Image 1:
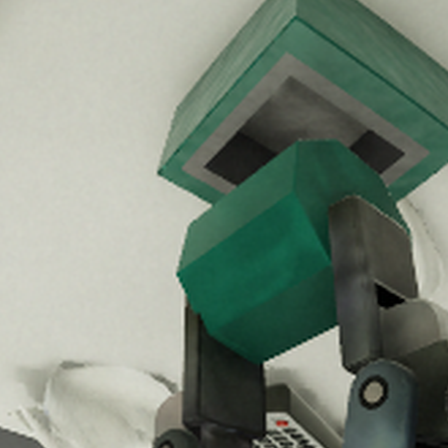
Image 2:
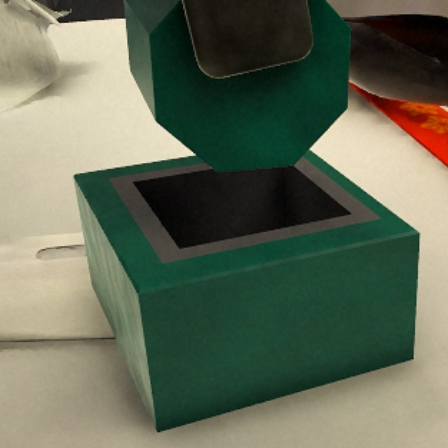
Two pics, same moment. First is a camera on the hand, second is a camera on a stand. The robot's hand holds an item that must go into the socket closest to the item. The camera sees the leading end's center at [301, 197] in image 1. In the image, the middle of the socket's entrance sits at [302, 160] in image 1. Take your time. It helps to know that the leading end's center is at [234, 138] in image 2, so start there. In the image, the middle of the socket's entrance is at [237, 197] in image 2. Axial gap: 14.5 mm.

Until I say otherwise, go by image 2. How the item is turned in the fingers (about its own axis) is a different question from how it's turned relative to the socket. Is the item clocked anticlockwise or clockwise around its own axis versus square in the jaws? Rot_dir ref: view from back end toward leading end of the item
anticlockwise

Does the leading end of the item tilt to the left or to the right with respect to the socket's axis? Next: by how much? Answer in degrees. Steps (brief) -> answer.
Leading end at [234, 138]
10 mm back along its center line: [232, 94]
If it were straight, that would be at [231, 94]
The difference has a component of 1.7 px to the right
At about 4.6 px/mm, that's 1.7 / 4.6 = 0.4 mm
Its back end leans asin(0.4 / 10) = 2° that way, so its leading end points to the left
So: left, 2 degrees

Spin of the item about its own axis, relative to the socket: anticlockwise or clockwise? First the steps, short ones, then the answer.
Across its leading end, its midline runs from [191, 141] to [275, 135]
Matched to the socket, that would run from [192, 143] to [273, 133]
So it's rolled about 6° clockwise
So: clockwise
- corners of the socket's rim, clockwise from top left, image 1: [290, 75], [406, 153], [312, 229], [203, 167]
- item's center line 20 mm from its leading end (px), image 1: [296, 255]
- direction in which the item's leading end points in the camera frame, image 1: [0.09, -0.69, 0.72]
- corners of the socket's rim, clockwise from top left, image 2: [132, 182], [283, 157], [352, 214], [179, 249]
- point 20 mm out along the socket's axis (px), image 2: [232, 114]
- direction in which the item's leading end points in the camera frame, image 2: [-0.04, 0.87, 0.49]
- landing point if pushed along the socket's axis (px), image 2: [238, 198]
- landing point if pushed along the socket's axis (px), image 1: [304, 159]
